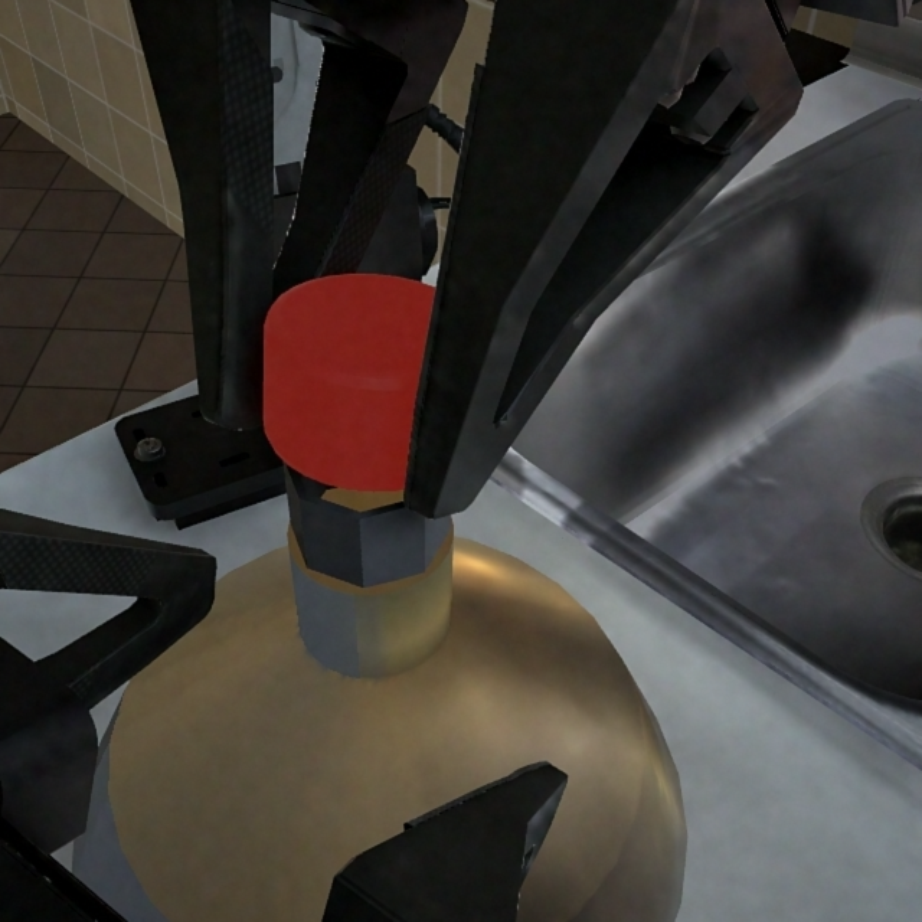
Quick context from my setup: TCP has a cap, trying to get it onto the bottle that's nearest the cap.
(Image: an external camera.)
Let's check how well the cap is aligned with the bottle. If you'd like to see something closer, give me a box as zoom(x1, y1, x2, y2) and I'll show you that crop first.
zoom(190, 260, 520, 590)
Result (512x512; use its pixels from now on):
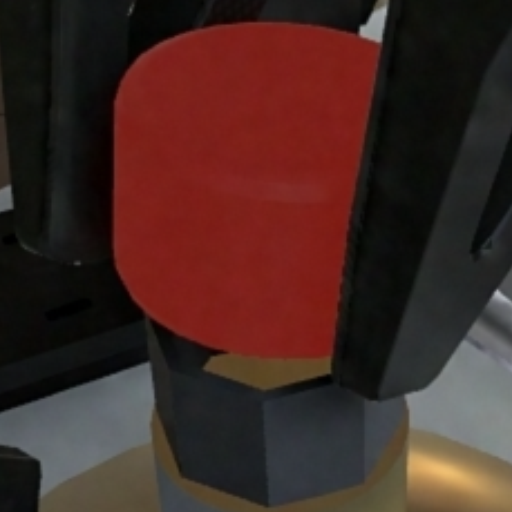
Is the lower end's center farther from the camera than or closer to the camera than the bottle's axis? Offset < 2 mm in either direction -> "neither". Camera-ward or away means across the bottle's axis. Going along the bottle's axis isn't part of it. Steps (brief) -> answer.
Lower end at (277, 269), bottle at (274, 305)
Gap along the axis ≈ 5.1 mm
Pushed straight on, it lands at (279, 306)
Its miss has a component of 1.4 px closer to the camera
Scale that way ≈ 6.72 px/mm
Offset = 1.4 / 6.72 = 0.2 mm
Answer: neither
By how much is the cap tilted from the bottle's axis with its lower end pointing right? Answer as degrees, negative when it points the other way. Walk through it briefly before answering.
Lower end at (277, 269)
20 mm back along its center line: (291, 91)
If it were straight, that would be at (268, 105)
The difference has a component of 23.5 px right
At about 10.98 px/mm, that's 23.5 / 10.98 = 2.1 mm
Its upper end leans asin(2.1 / 20) = 6° that way, so its lower end points left
Answer: -6
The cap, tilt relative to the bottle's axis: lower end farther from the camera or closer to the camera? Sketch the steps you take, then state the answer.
Lower end at (277, 269)
20 mm back along its center line: (291, 91)
If it were straight, that would be at (268, 105)
The difference has a component of 15.8 px farther from the camera
At about 6.45 px/mm, that's 15.8 / 6.45 = 2.4 mm
Its upper end leans asin(2.4 / 20) = 7° that way, so its lower end points closer to the camera
Answer: closer
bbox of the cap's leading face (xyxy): [117, 185, 434, 366]
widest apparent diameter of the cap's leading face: 318 px
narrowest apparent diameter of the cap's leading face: 179 px
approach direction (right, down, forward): [-0.02, 0.73, 0.69]
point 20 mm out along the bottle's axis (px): (266, 149)
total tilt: 9 deg
